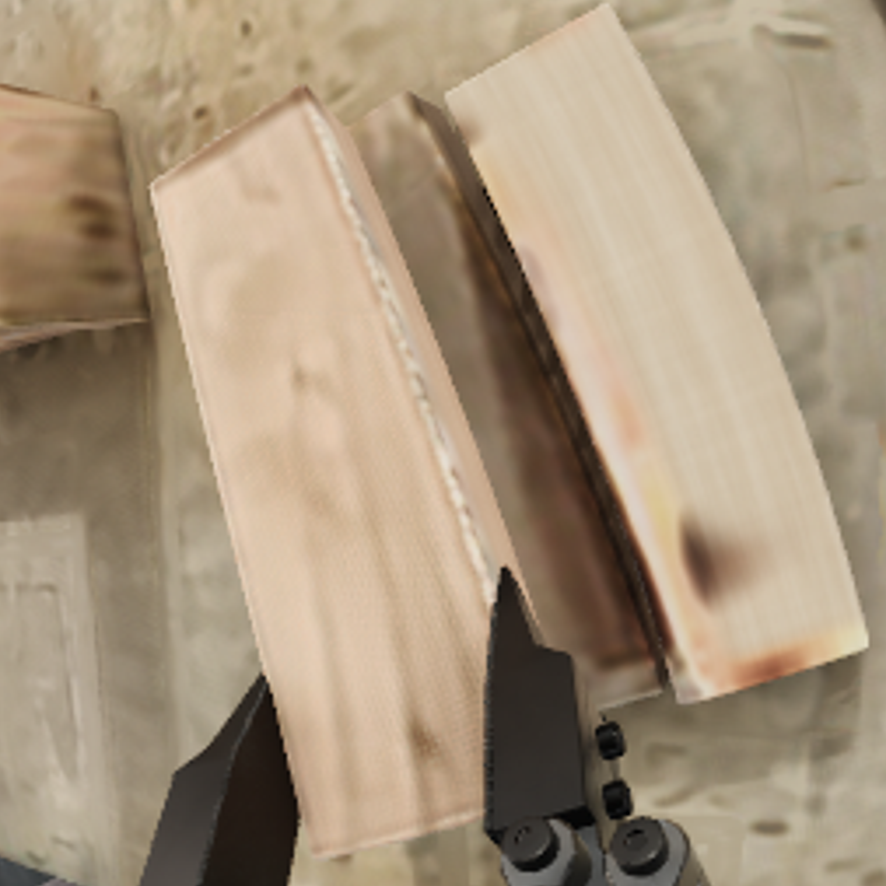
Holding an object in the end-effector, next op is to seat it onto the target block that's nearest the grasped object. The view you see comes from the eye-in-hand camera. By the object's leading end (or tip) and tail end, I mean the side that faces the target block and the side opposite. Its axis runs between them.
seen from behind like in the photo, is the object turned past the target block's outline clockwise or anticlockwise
anticlockwise
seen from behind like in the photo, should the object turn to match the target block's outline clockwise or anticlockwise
clockwise
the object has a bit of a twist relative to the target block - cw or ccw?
ccw
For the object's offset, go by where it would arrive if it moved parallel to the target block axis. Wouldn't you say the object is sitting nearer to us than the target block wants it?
No
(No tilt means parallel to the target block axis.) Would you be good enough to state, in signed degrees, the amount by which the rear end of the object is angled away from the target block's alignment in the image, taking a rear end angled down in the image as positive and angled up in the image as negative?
-19.7°
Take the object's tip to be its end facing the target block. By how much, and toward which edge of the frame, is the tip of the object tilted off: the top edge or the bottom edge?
19.7° toward the bottom edge
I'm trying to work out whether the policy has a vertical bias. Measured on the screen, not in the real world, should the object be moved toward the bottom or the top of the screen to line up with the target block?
Top
